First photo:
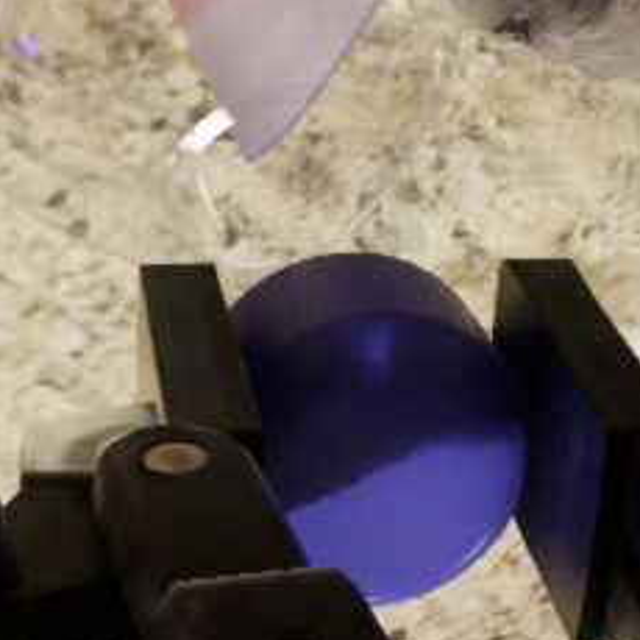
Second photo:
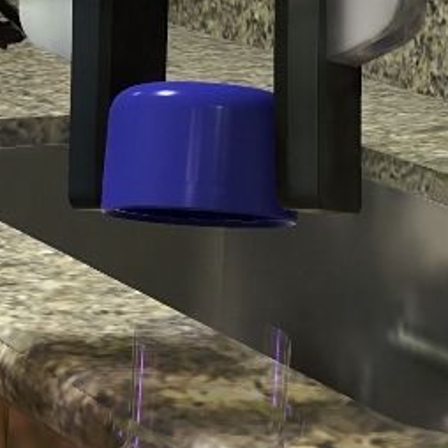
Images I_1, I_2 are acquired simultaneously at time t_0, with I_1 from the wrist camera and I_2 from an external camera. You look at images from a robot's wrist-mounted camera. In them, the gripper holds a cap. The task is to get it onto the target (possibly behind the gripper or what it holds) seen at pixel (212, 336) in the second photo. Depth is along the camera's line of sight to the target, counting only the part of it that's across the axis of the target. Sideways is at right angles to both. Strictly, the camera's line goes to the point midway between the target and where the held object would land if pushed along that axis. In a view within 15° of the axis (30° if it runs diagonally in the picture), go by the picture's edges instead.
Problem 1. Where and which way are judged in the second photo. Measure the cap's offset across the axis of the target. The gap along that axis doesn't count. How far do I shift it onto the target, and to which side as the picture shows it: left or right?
3.1 mm to the right

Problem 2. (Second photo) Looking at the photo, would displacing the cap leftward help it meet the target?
No

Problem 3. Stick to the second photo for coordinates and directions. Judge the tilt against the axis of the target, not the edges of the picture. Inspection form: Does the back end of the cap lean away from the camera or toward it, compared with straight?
The back end leans 18.4° away from the camera.
